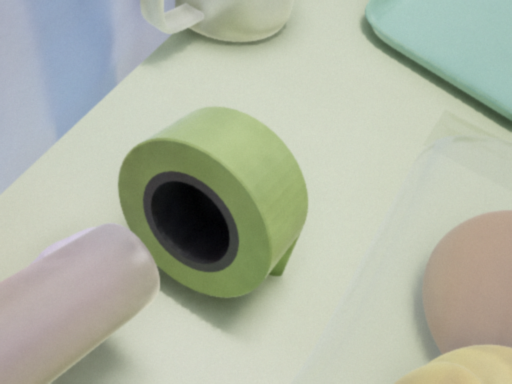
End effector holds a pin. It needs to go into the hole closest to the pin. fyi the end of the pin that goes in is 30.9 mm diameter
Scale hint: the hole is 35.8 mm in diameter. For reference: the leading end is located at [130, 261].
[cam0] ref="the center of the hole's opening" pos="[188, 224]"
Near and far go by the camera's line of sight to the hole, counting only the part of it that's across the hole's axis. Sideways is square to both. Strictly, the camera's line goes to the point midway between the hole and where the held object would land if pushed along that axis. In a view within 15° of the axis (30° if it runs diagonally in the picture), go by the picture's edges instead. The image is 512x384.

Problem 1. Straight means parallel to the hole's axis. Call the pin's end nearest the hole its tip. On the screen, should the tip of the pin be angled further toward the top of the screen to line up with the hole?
Yes

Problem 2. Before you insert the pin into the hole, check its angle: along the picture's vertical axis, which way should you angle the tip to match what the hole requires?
Up

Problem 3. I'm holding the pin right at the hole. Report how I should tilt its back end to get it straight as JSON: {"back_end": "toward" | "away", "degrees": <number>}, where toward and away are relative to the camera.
{"back_end": "toward", "degrees": 2}

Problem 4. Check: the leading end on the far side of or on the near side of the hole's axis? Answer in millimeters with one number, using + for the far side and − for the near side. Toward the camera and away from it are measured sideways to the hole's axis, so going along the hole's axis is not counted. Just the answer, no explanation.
1.0
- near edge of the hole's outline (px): [214, 202]
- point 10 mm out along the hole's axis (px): [172, 239]
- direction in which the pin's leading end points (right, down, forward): [0.57, -0.41, 0.71]
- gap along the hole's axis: 27.8 mm
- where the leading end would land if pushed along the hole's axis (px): [180, 217]
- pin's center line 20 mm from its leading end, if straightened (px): [85, 300]
